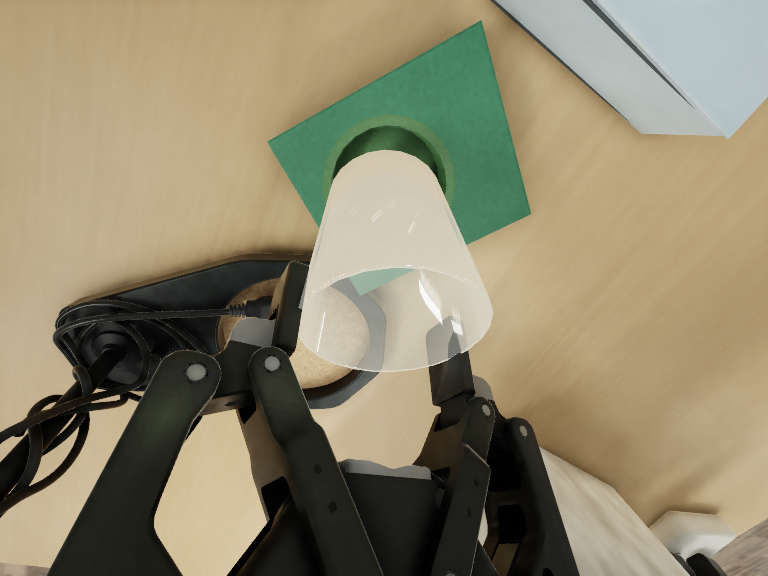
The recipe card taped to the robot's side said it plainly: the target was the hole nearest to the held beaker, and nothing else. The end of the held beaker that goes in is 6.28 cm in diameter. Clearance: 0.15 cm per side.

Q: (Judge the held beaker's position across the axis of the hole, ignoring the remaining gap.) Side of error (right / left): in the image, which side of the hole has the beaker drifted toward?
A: Left
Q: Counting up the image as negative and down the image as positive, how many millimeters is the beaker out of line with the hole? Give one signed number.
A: +4.7 mm
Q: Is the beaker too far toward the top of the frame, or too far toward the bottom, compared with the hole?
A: Too far toward the bottom
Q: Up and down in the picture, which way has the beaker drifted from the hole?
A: Down
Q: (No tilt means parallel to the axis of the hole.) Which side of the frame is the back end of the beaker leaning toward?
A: Left
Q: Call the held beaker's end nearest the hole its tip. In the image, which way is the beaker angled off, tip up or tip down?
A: Tip up
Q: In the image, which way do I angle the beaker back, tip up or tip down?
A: Tip down
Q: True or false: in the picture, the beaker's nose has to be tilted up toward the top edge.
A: False
